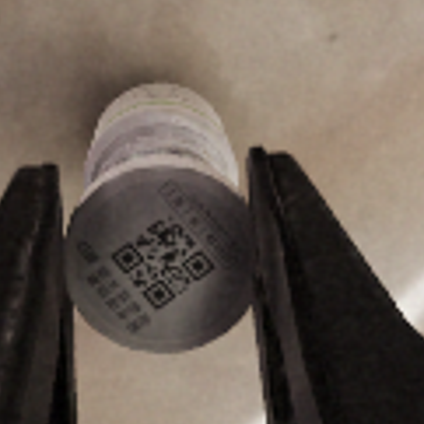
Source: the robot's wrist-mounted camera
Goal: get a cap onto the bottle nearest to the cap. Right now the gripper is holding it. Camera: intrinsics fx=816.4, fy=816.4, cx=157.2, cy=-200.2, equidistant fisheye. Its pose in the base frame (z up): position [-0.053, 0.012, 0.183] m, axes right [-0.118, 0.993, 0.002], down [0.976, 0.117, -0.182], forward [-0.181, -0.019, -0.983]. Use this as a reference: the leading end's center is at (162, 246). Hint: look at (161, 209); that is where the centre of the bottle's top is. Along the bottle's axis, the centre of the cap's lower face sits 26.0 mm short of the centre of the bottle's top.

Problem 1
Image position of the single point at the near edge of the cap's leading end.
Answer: (160, 154)
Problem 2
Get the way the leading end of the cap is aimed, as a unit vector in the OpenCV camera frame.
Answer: [0.00, 0.36, 0.93]
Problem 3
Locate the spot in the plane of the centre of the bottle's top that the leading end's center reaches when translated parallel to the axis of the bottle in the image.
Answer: (161, 192)
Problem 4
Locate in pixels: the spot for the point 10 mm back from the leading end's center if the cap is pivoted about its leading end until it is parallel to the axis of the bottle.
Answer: (163, 273)
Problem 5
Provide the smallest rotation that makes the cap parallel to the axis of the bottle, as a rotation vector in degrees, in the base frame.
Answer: [-2, 10, 0]
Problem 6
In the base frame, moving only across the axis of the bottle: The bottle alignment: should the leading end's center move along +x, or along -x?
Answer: +x
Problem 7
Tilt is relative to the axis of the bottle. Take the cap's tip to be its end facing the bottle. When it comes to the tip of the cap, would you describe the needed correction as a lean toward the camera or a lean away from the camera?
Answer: Toward
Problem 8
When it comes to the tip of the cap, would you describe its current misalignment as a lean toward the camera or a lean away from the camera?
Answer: Away
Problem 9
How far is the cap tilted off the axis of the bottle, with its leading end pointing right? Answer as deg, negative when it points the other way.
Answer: 0
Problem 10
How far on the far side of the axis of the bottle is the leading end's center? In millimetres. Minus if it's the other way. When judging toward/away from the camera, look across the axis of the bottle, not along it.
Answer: -3.1
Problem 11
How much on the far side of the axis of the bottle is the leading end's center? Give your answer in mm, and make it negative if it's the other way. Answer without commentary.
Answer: -3.1
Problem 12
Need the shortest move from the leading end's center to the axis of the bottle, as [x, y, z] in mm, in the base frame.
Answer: [3.0, 0.4, 0.0]
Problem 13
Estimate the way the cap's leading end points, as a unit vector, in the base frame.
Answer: [0.18, 0.03, -0.98]
